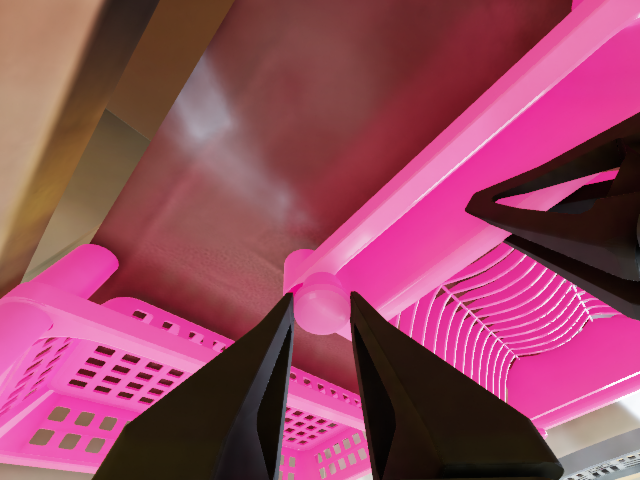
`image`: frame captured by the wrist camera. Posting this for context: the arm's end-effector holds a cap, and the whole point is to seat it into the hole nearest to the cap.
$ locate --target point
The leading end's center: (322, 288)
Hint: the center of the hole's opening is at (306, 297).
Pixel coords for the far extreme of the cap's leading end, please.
(323, 305)
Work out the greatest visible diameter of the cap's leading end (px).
40 px
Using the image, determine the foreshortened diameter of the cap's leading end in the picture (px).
33 px
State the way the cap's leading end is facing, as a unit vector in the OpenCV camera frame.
[0.01, -0.39, 0.92]
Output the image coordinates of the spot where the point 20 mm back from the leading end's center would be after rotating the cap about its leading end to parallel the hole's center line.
(327, 317)
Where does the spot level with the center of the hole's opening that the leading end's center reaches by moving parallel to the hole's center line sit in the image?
(321, 282)
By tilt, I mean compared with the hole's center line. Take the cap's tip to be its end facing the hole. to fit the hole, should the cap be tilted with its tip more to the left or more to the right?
left
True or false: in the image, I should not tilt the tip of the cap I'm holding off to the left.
False
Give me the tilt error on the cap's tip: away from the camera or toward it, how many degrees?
Away from the camera, 9°
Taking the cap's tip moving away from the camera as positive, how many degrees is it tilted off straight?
9°
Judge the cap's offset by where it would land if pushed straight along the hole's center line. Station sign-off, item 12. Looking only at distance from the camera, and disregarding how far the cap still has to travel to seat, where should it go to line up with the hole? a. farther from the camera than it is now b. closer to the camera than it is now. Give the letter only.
a
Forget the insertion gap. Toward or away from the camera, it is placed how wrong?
Too much toward the camera
